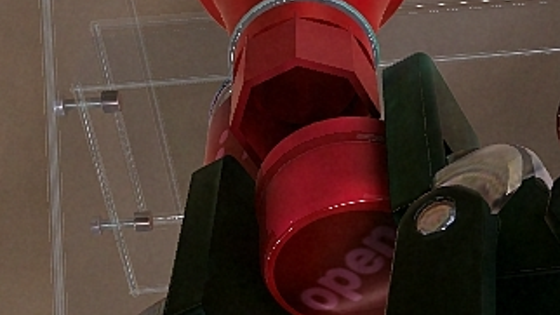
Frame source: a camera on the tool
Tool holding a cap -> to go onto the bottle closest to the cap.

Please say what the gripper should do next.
Swing the cap's back end 4° towards the camera, pivoting on its leading end. Shift the cap 6 mm left and 7 mm towards the camera. Then push it straight on.

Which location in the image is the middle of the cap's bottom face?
(348, 189)

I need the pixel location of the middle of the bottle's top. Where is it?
(304, 122)

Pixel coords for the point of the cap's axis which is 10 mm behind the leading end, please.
(353, 234)

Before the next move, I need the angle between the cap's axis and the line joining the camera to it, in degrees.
43

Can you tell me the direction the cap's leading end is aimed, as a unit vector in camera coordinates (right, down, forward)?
[-0.10, -0.68, 0.73]

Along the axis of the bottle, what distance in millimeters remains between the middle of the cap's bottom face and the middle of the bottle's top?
9 mm

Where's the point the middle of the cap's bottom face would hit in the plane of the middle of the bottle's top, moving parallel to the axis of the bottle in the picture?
(346, 155)

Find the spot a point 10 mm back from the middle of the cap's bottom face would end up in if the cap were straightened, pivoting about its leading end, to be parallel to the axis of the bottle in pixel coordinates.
(351, 231)

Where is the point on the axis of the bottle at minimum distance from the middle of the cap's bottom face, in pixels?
(305, 156)

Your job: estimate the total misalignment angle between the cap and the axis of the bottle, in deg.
4
